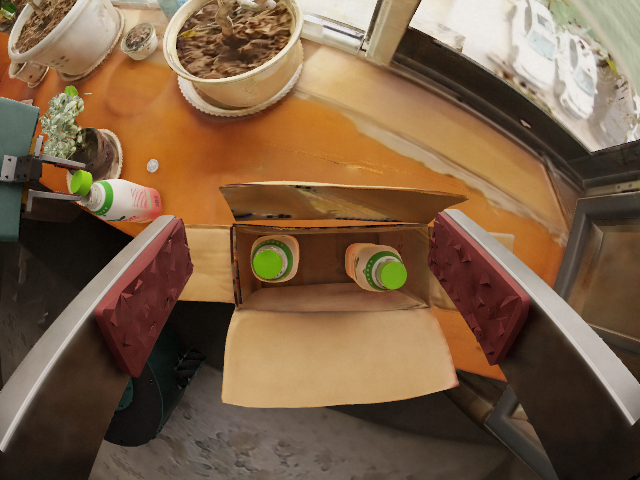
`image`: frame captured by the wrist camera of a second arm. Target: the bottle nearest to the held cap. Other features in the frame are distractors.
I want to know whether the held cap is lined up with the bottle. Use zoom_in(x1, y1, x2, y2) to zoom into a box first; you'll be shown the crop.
zoom_in(20, 130, 120, 230)
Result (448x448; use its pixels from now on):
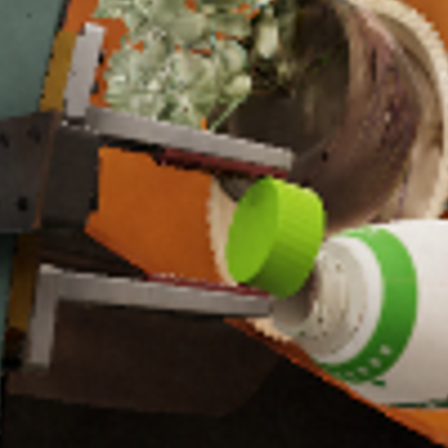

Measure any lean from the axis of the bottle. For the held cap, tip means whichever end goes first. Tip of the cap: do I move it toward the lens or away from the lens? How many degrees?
Away from the lens, 15.1°

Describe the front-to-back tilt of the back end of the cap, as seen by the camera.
Leaning away from the camera
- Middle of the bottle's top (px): [293, 292]
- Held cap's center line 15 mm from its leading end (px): [254, 231]
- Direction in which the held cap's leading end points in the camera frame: [0.19, 0.12, 0.97]
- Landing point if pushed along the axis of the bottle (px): [311, 248]
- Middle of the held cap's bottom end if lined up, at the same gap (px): [275, 289]
